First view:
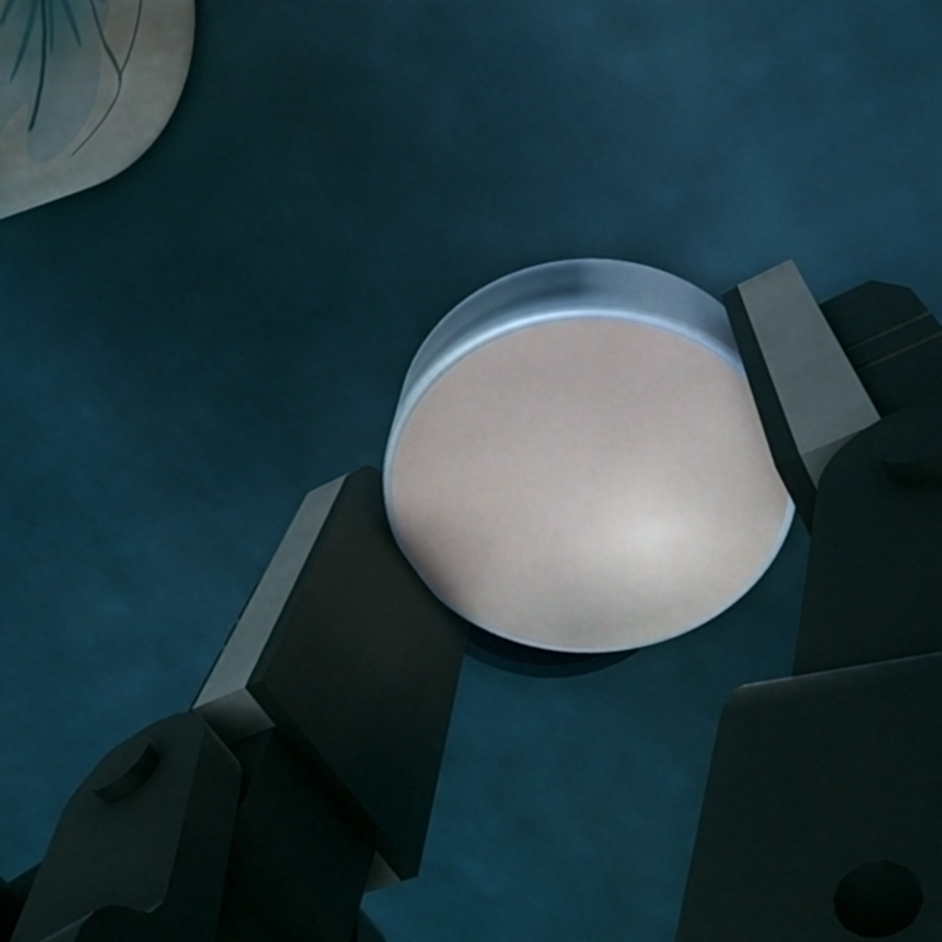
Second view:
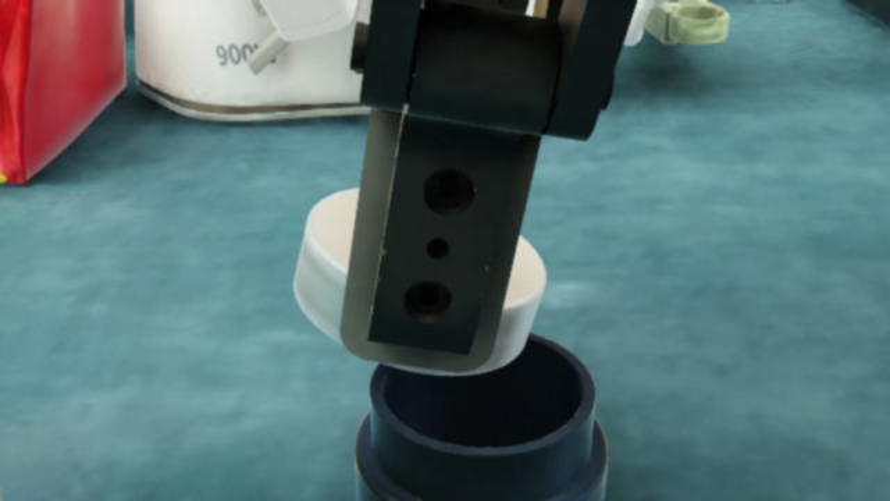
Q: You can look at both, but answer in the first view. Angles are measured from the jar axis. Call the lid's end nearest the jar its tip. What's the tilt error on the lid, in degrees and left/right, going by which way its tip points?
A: 10° left
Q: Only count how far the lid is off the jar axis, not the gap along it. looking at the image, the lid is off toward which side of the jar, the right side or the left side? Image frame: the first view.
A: the right side
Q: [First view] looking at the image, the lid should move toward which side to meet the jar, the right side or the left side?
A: the left side
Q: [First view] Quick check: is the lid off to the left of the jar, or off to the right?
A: It's off to the right.
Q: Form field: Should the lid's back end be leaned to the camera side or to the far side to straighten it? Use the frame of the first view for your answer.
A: The back end should be leaned 10° to the camera side.
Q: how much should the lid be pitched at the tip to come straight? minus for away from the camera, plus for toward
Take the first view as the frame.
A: -10°
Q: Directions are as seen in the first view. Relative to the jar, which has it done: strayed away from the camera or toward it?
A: toward
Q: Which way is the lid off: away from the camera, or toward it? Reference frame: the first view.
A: toward
